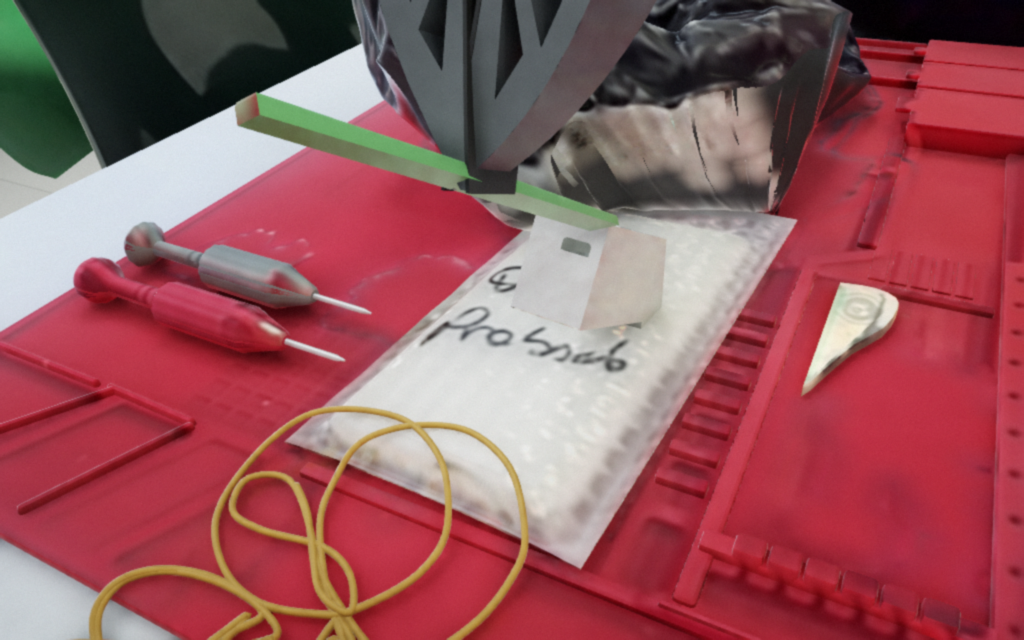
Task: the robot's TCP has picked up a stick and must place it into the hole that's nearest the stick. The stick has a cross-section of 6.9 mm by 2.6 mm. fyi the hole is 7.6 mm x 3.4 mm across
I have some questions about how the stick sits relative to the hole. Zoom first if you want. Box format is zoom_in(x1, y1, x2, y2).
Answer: zoom_in(530, 170, 670, 310)
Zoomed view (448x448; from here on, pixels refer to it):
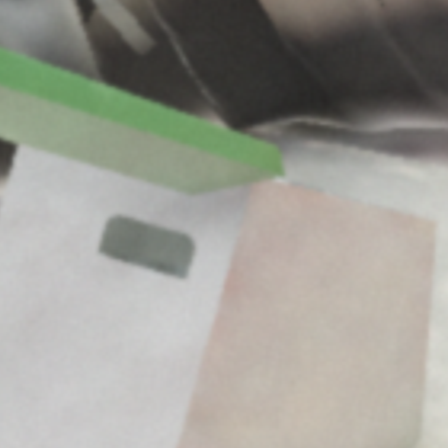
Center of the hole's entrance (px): (147, 245)
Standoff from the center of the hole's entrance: 1.1 mm
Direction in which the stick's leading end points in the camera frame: [0.39, -0.02, 0.92]

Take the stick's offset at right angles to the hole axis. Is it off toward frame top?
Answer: Yes

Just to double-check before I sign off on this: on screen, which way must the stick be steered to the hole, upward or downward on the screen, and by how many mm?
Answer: Downward, 7.2 mm

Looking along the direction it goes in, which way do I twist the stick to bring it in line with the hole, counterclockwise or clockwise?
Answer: Twist it 28° clockwise.

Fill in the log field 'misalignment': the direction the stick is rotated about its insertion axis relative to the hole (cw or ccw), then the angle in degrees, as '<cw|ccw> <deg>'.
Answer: ccw 28

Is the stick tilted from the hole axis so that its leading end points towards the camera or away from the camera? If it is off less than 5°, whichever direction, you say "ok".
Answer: ok

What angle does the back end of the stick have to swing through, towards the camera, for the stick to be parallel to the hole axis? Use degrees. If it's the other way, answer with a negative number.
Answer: -1
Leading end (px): (243, 168)

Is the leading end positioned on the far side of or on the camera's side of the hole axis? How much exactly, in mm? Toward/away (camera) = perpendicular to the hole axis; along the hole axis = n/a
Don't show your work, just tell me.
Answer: Camera's side, 6.6 mm

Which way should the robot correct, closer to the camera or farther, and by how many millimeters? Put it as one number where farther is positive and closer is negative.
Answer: +6.6 mm
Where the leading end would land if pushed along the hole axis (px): (247, 170)

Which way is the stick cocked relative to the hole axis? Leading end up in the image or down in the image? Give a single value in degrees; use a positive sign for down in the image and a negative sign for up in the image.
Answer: +1

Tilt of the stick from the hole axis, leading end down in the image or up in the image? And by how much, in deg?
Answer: Down, 1°
